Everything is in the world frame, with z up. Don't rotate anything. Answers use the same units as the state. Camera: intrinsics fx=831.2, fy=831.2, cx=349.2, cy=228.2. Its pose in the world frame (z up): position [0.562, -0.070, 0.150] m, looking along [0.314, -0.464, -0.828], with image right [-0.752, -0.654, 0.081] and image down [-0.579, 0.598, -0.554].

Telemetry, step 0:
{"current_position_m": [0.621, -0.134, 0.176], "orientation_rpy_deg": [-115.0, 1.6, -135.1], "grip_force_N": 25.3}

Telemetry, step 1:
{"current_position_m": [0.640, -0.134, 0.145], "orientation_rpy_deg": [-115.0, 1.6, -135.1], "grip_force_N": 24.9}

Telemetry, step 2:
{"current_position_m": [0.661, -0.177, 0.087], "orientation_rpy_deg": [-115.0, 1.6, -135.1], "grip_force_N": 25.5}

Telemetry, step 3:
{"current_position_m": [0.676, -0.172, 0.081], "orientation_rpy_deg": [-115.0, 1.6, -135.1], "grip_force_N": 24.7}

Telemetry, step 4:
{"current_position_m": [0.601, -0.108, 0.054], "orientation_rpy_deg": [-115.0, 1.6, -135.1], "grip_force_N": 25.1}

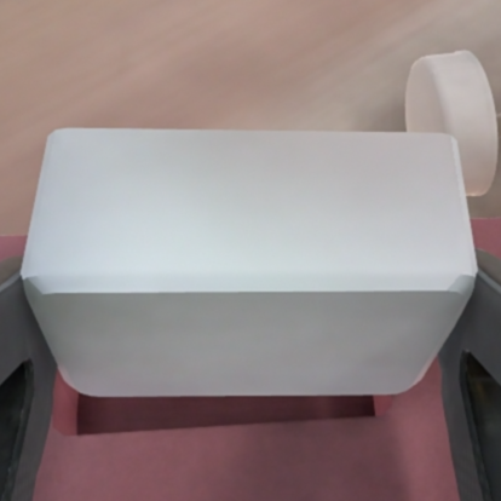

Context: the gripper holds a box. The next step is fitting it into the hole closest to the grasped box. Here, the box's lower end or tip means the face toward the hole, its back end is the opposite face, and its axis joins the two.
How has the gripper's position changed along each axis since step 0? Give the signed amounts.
[-0.020, 0.026, -0.122]
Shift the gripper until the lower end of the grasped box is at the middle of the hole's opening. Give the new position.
[0.606, -0.106, 0.041]
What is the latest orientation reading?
[-115.0, 1.6, -135.1]
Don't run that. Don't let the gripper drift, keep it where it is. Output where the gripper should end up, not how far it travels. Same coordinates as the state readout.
[0.601, -0.108, 0.054]
